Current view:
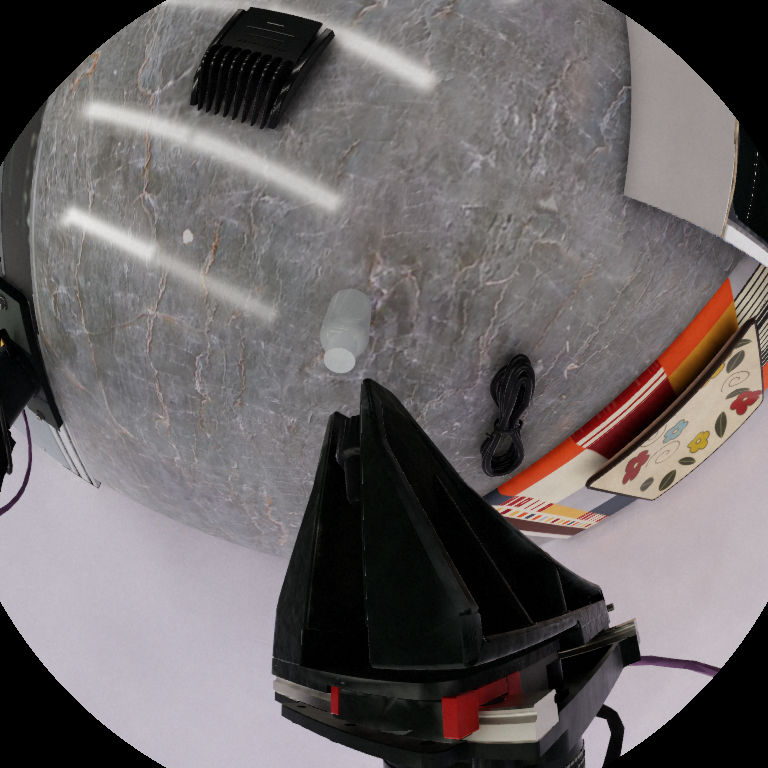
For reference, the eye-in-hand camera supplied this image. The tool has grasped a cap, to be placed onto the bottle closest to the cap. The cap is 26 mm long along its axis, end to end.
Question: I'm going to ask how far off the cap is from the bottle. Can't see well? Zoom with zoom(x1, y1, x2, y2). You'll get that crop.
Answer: zoom(240, 280, 490, 530)
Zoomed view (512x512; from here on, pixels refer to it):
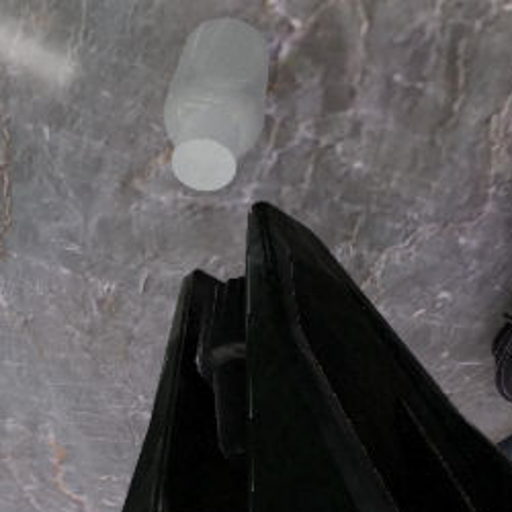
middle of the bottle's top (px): (203, 165)
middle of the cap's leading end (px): (253, 308)
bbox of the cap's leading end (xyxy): [203, 275, 303, 338]
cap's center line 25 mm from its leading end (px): (244, 456)
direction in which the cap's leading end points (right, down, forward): [0.00, -0.66, 0.75]
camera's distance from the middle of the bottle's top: 11.1 cm
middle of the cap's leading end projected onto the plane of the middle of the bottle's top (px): (261, 195)
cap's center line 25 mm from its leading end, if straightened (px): (243, 457)
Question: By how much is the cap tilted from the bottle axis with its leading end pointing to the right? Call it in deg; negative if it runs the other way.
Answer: 0
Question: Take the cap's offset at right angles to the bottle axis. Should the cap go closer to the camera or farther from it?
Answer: Closer
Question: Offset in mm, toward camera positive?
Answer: -5.0 mm
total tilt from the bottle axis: 1 degree
